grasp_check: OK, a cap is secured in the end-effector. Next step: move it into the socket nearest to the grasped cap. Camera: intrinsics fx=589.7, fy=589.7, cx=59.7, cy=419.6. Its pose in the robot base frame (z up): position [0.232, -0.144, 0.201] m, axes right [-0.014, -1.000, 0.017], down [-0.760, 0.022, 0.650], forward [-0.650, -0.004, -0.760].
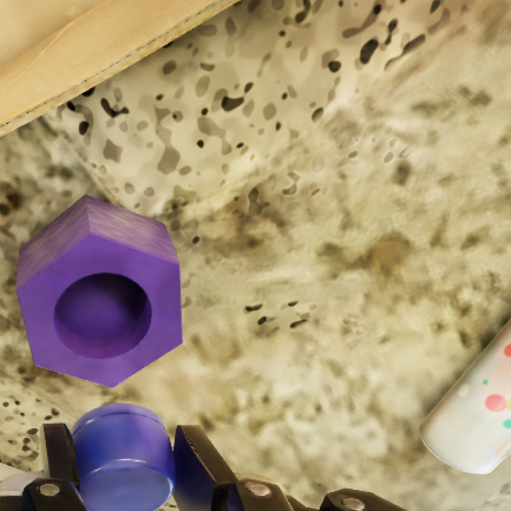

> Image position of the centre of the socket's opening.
(102, 318)

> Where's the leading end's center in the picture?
(116, 435)

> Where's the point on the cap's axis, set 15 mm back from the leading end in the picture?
(122, 474)

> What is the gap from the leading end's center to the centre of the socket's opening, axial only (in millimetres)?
36.4 mm

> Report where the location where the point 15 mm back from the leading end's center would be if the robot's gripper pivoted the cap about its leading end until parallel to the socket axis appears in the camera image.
(121, 470)

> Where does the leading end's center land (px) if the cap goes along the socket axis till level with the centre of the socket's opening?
(107, 366)

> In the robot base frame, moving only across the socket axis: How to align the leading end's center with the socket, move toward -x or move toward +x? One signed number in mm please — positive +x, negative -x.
19.4

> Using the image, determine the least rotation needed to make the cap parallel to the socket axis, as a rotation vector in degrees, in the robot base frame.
[-1, 7, 0]

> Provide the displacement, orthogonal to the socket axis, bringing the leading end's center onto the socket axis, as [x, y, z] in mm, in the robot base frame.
[19.4, 2.4, 0.0]

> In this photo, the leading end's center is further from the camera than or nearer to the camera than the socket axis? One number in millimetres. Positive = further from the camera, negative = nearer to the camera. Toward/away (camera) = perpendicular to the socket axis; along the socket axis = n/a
19.6

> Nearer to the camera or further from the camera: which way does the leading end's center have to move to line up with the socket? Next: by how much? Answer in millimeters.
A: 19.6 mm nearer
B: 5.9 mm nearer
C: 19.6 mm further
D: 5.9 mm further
A

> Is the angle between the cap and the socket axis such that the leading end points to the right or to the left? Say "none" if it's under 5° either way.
none

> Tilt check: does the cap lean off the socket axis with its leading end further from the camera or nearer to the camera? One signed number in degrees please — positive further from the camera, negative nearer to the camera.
-7

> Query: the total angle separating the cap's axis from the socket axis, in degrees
7°
